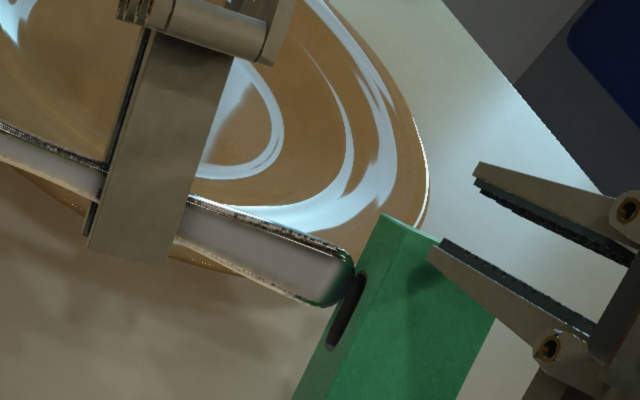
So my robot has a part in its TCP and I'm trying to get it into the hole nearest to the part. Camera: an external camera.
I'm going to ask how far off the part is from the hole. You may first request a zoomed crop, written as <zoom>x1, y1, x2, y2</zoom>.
<zoom>110, 70, 420, 380</zoom>
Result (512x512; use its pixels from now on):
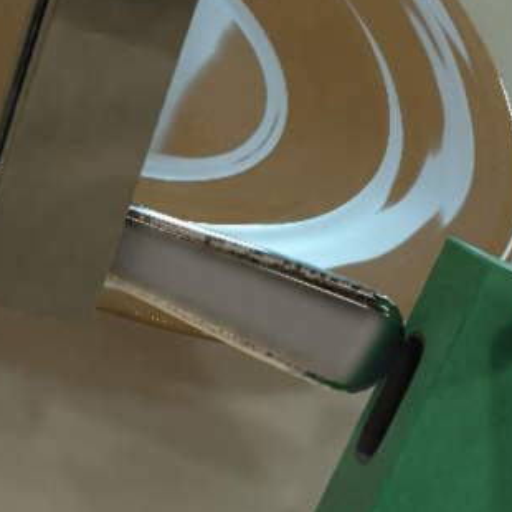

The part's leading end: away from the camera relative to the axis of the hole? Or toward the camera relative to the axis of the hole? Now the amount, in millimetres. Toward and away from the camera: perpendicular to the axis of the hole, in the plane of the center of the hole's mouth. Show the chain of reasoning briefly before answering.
Leading end at [394, 358], hole at [390, 398]
Gap along the axis ≈ 0.9 mm
Pushed straight in, it lands at [398, 360]
Its miss has a component of 7.1 px away from the camera
Scale that way ≈ 2.31 px/mm
Offset = 7.1 / 2.31 = 3.1 mm
Answer: 3.1 mm away

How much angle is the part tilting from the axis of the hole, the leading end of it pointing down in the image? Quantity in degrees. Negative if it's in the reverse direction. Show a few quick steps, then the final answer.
Leading end at [394, 358]
30 mm back along its center line: [240, 293]
If it were straight, that would be at [241, 292]
The difference has a component of 1.1 px down in the image
At about 6.02 px/mm, that's 1.1 / 6.02 = 0.2 mm
Its rear end leans asin(0.2 / 30) = 0° that way
Answer: 0

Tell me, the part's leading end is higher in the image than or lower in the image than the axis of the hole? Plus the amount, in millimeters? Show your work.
Leading end at [394, 358], hole at [390, 398]
Gap along the axis ≈ 0.9 mm
Pushed straight in, it lands at [398, 360]
Its miss has a component of 38.4 px up in the image
Scale that way ≈ 5.85 px/mm
Offset = 38.4 / 5.85 = 6.6 mm
Answer: 6.6 mm higher

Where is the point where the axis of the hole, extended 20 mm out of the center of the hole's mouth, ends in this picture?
[288, 355]

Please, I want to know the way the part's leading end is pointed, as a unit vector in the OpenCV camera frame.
[0.86, 0.39, 0.33]

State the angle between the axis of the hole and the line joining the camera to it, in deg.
67

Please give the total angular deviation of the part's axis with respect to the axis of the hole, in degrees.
0
